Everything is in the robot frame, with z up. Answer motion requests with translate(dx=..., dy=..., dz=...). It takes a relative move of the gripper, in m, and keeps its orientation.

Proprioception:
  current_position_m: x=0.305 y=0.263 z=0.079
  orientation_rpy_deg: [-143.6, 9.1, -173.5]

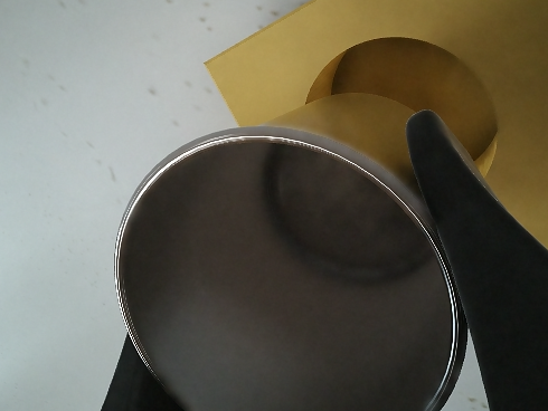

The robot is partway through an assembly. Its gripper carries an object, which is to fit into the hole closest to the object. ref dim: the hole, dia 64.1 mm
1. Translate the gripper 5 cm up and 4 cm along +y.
translate(dx=0.000, dy=0.040, dz=0.050)
